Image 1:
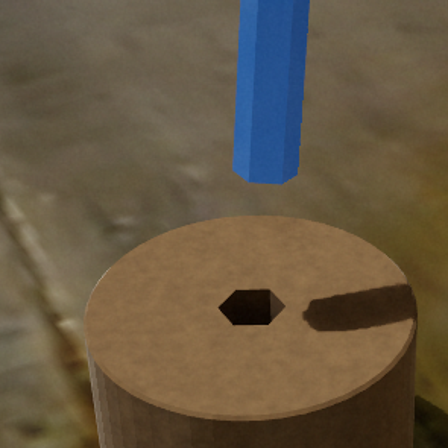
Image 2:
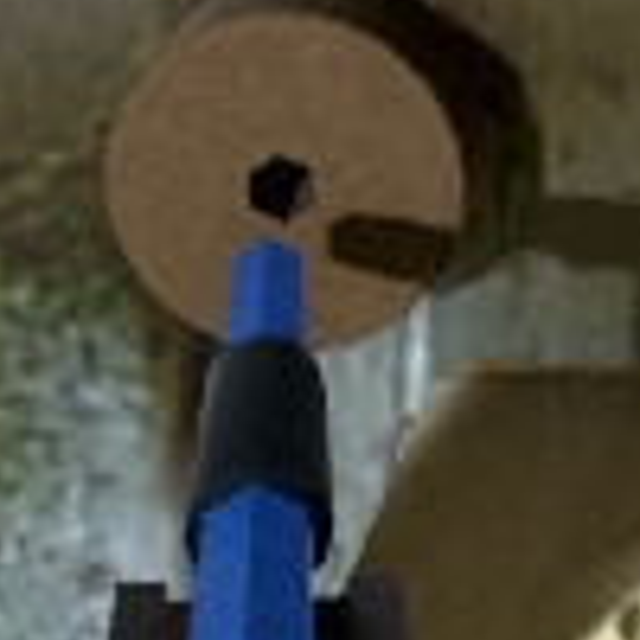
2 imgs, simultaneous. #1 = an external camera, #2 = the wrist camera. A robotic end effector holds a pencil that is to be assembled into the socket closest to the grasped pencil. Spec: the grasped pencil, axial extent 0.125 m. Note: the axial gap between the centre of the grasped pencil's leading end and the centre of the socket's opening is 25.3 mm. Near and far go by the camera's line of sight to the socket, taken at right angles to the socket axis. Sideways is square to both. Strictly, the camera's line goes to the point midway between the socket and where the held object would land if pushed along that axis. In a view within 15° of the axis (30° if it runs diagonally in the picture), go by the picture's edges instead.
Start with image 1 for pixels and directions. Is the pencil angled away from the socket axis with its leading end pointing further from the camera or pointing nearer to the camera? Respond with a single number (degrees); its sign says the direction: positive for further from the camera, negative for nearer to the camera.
-10
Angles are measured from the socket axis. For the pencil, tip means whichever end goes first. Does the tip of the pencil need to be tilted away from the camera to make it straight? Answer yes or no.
yes
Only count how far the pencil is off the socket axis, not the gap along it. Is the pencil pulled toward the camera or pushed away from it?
pulled
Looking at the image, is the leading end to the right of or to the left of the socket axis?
right
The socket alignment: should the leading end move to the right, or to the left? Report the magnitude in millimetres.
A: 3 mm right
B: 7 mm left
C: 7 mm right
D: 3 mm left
D
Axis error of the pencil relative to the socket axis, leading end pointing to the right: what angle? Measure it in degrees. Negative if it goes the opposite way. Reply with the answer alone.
-5
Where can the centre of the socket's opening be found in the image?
[251, 307]
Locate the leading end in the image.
[265, 172]
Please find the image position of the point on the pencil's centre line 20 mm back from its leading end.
[273, 38]
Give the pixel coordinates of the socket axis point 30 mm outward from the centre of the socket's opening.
[243, 141]
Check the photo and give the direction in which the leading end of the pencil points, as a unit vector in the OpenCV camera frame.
[-0.10, 0.88, 0.47]
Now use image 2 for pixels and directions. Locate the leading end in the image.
[269, 271]
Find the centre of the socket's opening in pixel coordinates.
[281, 189]
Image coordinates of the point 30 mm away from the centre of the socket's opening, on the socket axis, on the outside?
[244, 268]
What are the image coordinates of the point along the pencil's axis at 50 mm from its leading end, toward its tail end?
[264, 406]
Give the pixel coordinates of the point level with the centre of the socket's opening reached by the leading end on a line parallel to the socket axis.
[297, 203]
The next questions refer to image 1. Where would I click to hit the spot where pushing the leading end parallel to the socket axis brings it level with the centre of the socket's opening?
[271, 310]
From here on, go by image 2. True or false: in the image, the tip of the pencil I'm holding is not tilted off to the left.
False
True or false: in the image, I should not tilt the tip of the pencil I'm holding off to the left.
True
